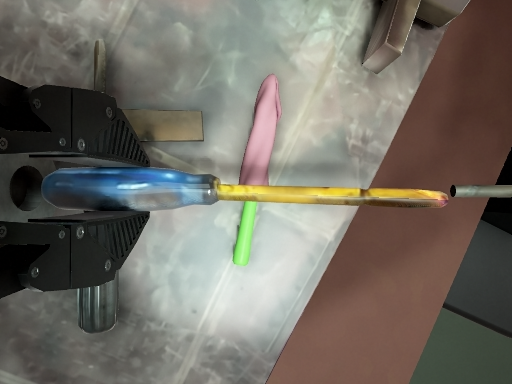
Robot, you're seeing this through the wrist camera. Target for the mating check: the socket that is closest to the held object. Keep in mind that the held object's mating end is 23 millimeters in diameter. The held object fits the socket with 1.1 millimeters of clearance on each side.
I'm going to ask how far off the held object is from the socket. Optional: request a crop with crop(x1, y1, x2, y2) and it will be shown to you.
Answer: crop(0, 70, 260, 330)
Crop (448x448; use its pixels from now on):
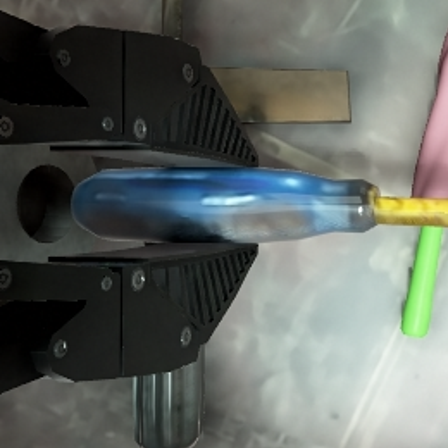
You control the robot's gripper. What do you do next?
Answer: Swing the held object's back end 2 degrees closer to the camera, pivoting on its leading end. Shift the held object 4 mm closer to the camera. Then slide it straight in.
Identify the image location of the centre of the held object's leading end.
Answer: [83, 204]
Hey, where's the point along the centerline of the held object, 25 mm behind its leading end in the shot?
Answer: [156, 205]
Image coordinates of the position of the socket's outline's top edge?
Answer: [49, 164]
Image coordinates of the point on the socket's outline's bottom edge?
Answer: [48, 243]
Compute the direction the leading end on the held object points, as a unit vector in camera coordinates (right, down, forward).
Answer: [-1.00, -0.02, 0.08]
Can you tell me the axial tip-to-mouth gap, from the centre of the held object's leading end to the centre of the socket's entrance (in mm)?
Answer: 9
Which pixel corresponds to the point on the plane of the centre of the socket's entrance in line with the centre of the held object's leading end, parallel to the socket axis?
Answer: [58, 203]
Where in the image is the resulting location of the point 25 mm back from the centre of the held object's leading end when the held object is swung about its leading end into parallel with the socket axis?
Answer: [154, 205]
